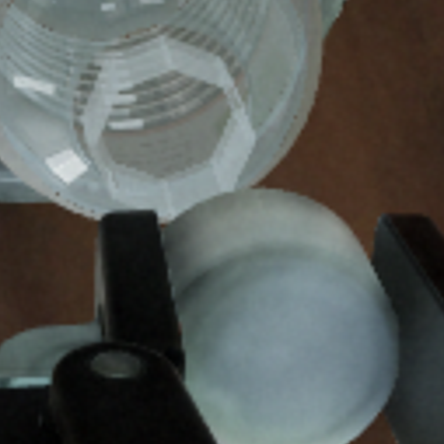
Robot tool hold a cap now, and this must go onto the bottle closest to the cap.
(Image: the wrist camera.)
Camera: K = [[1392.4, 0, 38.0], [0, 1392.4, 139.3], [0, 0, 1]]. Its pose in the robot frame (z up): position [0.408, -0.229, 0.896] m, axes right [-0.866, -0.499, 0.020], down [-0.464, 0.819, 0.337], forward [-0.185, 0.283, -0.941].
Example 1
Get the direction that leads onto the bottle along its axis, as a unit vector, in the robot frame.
[0.00, 0.00, -1.00]
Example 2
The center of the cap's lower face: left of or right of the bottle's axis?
right
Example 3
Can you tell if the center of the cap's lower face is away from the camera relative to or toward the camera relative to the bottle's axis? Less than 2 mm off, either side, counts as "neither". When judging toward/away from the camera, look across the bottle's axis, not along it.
away
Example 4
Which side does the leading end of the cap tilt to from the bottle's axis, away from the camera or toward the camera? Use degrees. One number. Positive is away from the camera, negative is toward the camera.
0
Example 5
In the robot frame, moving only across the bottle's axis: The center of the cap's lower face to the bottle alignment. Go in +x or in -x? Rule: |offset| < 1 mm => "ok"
+x
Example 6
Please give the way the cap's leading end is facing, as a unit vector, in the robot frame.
[0.00, 0.00, -1.00]
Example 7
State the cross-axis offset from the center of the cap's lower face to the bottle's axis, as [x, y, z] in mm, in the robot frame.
[10.1, -4.3, 0.0]
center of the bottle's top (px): [171, 141]
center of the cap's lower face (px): [251, 297]
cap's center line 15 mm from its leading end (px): [272, 356]
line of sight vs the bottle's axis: 21°
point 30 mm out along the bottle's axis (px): [197, 222]
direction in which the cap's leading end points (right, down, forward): [-0.02, -0.34, 0.94]
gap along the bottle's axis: 0.033 m
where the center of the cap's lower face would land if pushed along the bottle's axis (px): [214, 197]
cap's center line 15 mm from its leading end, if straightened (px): [272, 355]
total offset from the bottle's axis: 0.011 m
